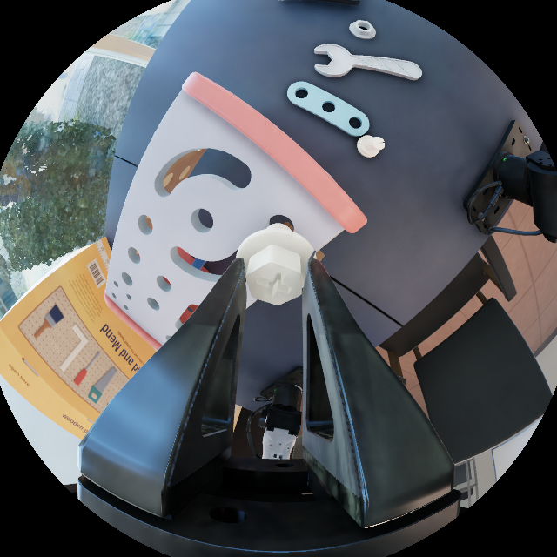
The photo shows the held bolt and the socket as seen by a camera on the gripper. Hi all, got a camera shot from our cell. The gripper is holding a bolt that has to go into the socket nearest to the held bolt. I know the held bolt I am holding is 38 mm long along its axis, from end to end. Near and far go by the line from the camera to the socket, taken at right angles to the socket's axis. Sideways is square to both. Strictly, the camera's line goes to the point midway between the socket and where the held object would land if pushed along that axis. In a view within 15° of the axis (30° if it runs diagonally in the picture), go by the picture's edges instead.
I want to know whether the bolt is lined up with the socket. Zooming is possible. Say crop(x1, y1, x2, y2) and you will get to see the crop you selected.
crop(220, 190, 340, 310)
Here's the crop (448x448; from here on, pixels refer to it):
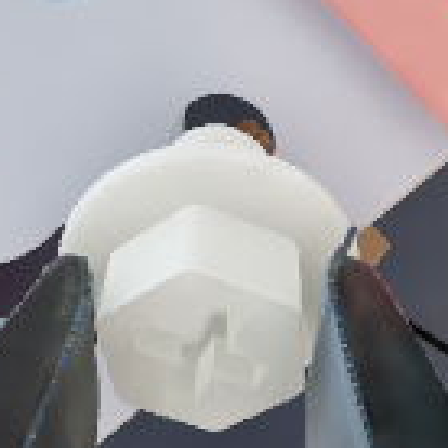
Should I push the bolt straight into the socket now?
No. Tilt the bolt's tail end 12° to the left and 5° nearer to the camera, pivoting on its leading end. Then push it straight in.
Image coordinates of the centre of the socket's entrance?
[222, 145]
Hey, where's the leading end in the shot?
[214, 162]
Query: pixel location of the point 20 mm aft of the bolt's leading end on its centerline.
[207, 249]
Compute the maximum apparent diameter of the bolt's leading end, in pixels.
95
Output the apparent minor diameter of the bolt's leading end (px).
81
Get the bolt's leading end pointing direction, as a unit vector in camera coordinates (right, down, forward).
[0.04, -0.67, 0.74]
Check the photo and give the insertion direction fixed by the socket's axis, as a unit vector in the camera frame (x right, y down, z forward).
[0.18, -0.52, 0.83]
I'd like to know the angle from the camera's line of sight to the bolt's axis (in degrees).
30
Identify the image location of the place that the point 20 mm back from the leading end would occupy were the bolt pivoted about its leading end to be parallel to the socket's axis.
[181, 221]
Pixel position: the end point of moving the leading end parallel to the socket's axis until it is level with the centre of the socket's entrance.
[222, 148]
